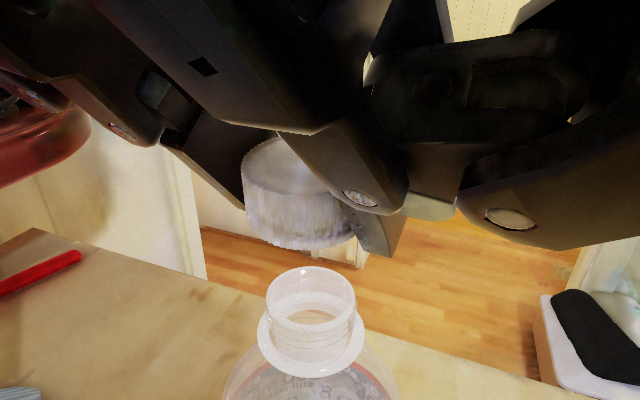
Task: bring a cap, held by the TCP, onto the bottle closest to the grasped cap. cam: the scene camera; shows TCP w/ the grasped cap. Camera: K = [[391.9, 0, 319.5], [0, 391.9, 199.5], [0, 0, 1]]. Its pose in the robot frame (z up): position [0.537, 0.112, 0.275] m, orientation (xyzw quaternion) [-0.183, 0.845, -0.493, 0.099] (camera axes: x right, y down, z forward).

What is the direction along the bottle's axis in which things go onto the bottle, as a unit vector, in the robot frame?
[0.00, 0.00, -1.00]

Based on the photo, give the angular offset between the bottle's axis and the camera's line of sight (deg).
47 degrees

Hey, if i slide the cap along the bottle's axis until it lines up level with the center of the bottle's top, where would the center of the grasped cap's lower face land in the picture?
x=308, y=292

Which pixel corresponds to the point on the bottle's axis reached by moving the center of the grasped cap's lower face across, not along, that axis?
x=310, y=212

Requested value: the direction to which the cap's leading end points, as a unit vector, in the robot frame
[0.01, -0.09, -1.00]

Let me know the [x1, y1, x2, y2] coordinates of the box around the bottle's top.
[265, 266, 355, 328]

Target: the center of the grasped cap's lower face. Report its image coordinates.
x=308, y=210

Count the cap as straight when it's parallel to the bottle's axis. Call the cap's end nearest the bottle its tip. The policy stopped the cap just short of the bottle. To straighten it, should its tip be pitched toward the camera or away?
Its tip should be pitched toward the camera.

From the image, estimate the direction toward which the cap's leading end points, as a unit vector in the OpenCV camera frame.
[0.01, 0.82, 0.57]

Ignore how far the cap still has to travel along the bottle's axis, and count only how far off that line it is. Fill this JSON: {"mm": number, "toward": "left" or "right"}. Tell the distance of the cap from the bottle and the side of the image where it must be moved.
{"mm": 1, "toward": "right"}

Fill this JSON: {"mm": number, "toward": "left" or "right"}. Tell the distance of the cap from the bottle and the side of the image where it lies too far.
{"mm": 1, "toward": "left"}

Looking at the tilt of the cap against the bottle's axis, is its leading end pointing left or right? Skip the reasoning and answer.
right

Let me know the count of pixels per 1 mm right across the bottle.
3.6

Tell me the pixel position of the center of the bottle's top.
x=310, y=294

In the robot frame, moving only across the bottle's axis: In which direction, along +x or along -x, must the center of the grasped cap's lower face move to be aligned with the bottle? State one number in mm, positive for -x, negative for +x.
1

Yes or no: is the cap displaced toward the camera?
No

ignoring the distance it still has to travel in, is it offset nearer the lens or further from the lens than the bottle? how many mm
further from the lens, 1 mm
